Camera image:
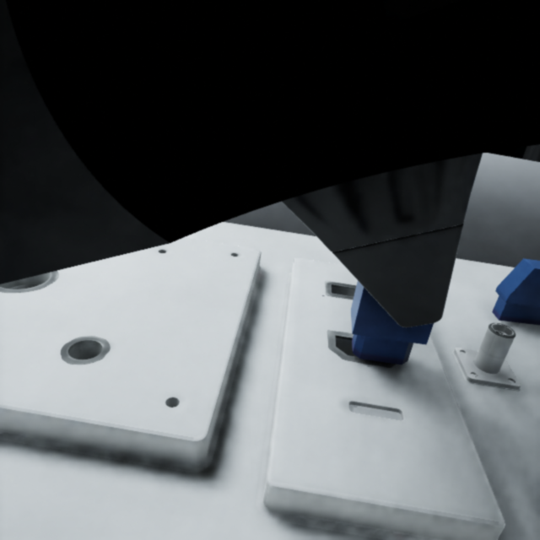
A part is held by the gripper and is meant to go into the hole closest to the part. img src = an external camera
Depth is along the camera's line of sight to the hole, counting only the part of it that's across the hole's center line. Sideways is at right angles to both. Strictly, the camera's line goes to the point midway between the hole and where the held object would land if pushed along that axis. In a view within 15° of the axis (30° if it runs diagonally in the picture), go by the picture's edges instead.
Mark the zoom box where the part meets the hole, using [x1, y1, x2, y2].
[290, 240, 470, 420]
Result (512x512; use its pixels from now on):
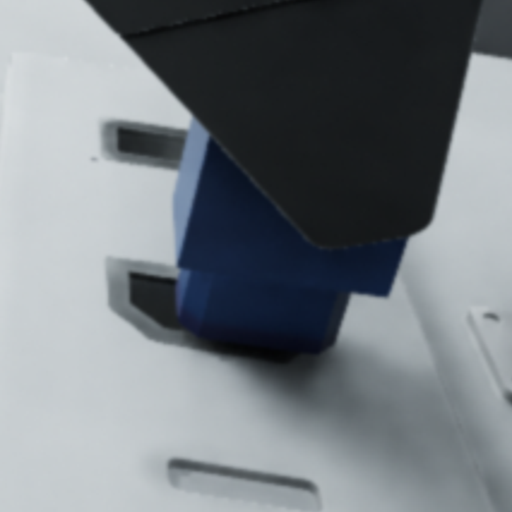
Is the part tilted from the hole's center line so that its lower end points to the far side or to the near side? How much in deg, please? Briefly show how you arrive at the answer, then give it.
Lower end at (254, 321)
10 mm back along its center line: (275, 249)
If it were straight, that would be at (276, 245)
The difference has a component of 3.6 px to the near side
At about 4.8 px/mm, that's 3.6 / 4.8 = 0.8 mm
Its rear end leans asin(0.8 / 10) = 5° that way, so its lower end points to the far side
Answer: Far side, 5°
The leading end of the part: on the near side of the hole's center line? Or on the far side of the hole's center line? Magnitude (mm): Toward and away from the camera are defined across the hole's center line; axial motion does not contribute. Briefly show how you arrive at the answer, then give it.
Lower end at (254, 321), hole at (211, 309)
Gap along the axis ≈ 1.5 mm
Pushed straight in, it lands at (250, 333)
Its miss has a component of 10.5 px to the near side
Scale that way ≈ 5.07 px/mm
Offset = 10.5 / 5.07 = 2.1 mm
Answer: Near side, 2.1 mm
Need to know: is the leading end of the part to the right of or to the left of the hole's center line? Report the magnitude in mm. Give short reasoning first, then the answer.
Lower end at (254, 321), hole at (211, 309)
Gap along the axis ≈ 1.5 mm
Pushed straight in, it lands at (250, 333)
Its miss has a component of 44.0 px right
Scale that way ≈ 9.4 px/mm
Offset = 44.0 / 9.4 = 4.7 mm
Answer: Right, 4.7 mm
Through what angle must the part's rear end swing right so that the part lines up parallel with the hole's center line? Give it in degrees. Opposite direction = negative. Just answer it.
0
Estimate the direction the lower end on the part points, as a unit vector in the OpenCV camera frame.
[-0.09, 0.86, 0.51]
